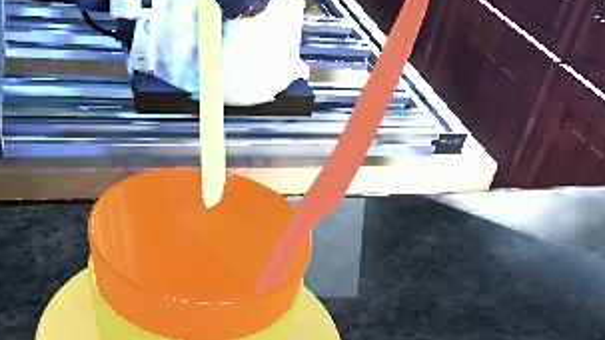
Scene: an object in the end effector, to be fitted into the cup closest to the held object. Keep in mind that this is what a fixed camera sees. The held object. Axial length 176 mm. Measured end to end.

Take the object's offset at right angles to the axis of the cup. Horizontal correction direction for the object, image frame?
left
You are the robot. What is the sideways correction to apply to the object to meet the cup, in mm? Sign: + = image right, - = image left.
-2.1 mm
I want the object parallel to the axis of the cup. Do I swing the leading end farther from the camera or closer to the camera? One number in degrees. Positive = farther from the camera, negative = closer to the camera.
11
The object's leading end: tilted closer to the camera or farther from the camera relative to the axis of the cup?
closer
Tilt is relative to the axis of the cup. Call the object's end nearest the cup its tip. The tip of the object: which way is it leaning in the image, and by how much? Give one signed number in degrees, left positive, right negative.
-8°
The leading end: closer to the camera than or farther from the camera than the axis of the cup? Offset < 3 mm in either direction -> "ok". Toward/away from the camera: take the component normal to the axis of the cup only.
farther
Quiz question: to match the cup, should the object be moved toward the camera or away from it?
Toward it
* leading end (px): (212, 205)
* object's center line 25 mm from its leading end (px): (209, 134)
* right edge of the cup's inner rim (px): (308, 240)
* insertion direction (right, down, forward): [-0.16, 0.75, 0.64]
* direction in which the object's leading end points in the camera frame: [-0.02, 0.87, 0.50]
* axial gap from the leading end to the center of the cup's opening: 6.9 mm
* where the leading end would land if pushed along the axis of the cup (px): (210, 221)
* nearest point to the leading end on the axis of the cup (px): (205, 211)
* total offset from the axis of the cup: 4.8 mm
